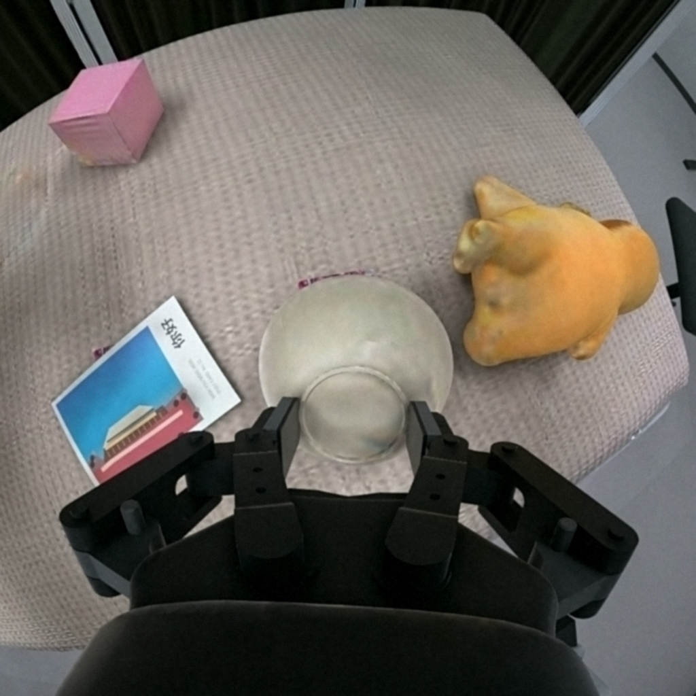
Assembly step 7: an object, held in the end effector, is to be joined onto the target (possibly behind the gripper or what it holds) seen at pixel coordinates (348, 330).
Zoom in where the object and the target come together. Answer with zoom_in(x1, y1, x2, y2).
zoom_in(210, 190, 620, 600)
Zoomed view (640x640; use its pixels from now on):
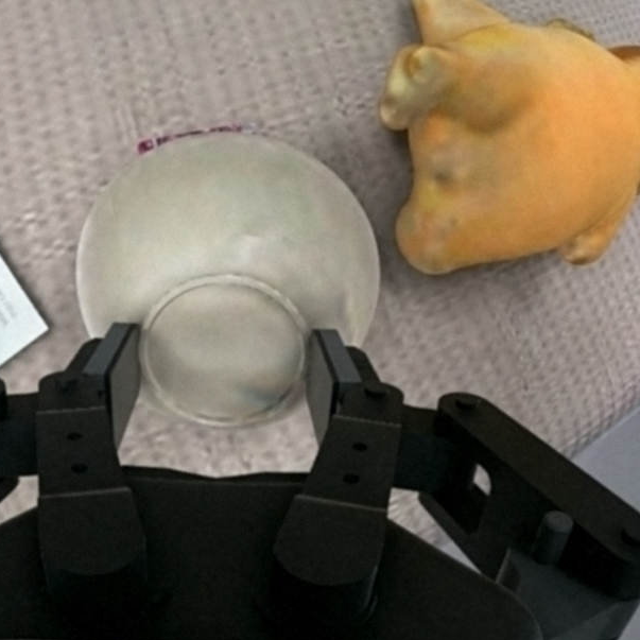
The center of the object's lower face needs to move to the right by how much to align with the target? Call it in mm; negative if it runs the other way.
0.7
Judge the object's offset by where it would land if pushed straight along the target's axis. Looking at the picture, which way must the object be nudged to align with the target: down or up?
Up
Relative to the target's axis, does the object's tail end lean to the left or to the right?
Left
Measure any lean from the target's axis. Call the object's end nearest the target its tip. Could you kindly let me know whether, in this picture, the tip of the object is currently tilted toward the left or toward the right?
The tip is tilted toward the right.
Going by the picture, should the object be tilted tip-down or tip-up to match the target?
tip-down
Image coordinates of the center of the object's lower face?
(227, 283)
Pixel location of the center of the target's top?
(216, 218)
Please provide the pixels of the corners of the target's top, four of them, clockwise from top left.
(135, 140), (255, 120), (297, 298), (173, 326)
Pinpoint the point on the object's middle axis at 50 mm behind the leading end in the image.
(224, 342)
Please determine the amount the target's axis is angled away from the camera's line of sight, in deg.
13°
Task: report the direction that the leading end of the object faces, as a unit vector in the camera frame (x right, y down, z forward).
[0.04, -0.29, 0.96]
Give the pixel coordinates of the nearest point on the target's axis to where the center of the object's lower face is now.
(228, 198)
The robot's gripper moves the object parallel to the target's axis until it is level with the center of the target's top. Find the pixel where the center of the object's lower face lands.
(214, 290)
